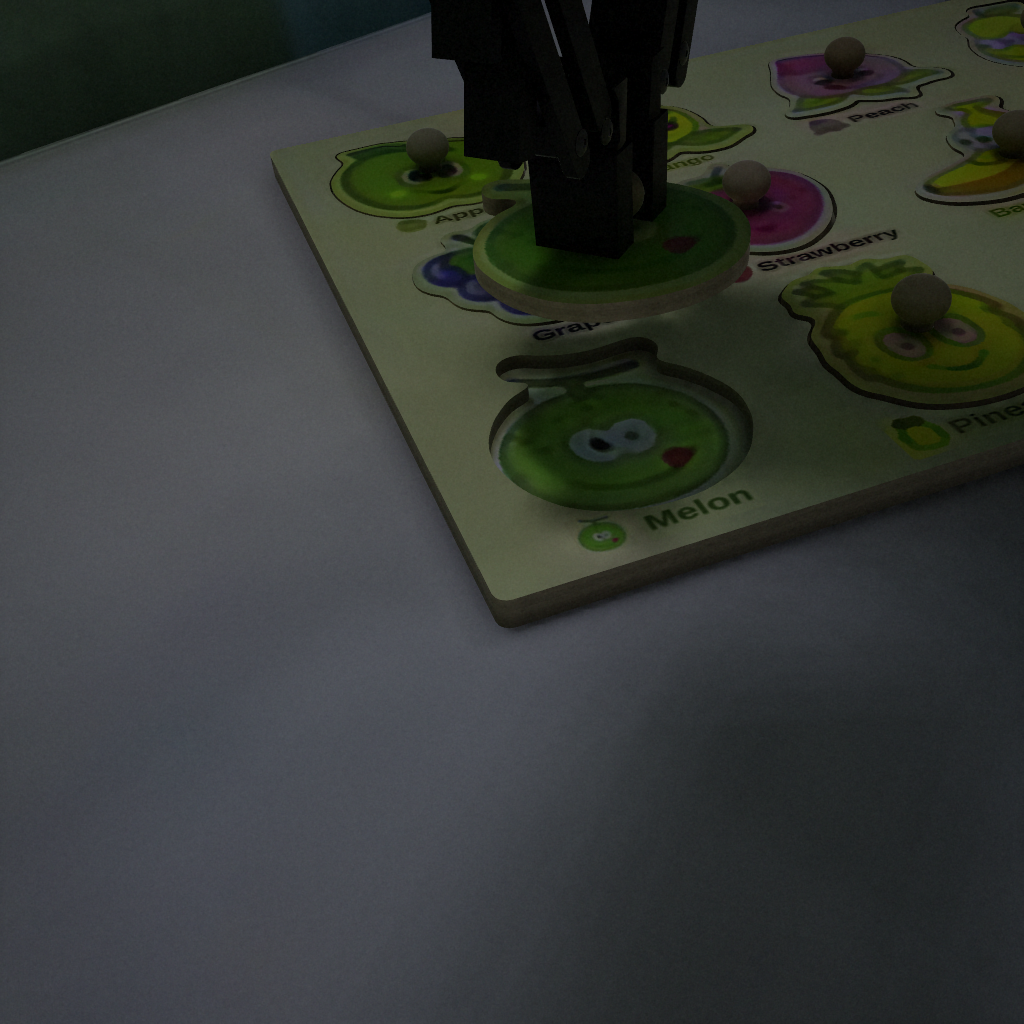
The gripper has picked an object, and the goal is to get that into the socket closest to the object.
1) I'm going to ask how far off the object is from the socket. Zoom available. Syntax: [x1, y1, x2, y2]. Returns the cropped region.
[360, 30, 930, 600]
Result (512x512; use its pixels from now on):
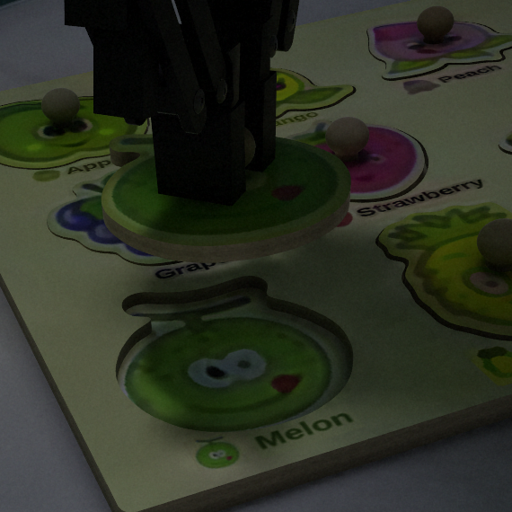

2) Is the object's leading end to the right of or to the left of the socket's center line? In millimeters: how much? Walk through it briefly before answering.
Lower end at [212, 190], socket at [221, 344]
Gap along the axis ≈ 35.1 mm
Pushed straight in, it lands at [217, 319]
Its miss has a component of 3.6 px to the left
Scale that way ≈ 4.14 px/mm
Offset = 3.6 / 4.14 = 0.9 mm
=> 0.9 mm left

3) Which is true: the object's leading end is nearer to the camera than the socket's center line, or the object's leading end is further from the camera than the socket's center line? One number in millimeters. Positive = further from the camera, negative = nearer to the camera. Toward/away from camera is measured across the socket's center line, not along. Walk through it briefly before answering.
Lower end at [212, 190], socket at [221, 344]
Gap along the axis ≈ 35.1 mm
Pushed straight in, it lands at [217, 319]
Its miss has a component of 24.5 px further from the camera
Scale that way ≈ 2.39 px/mm
Offset = 24.5 / 2.39 = 10.3 mm
=> 10.3

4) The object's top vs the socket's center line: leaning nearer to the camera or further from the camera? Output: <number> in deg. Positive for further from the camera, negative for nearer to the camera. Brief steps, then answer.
If it were straight, the object would be seen about 62° from end-on
It's seen about 63° from end-on
Its top leans 63 - 62 = 1° further from the camera, so its lower end points nearer to the camera
=> 1
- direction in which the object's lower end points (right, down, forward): [0.08, 0.76, 0.64]
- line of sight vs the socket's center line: 54°
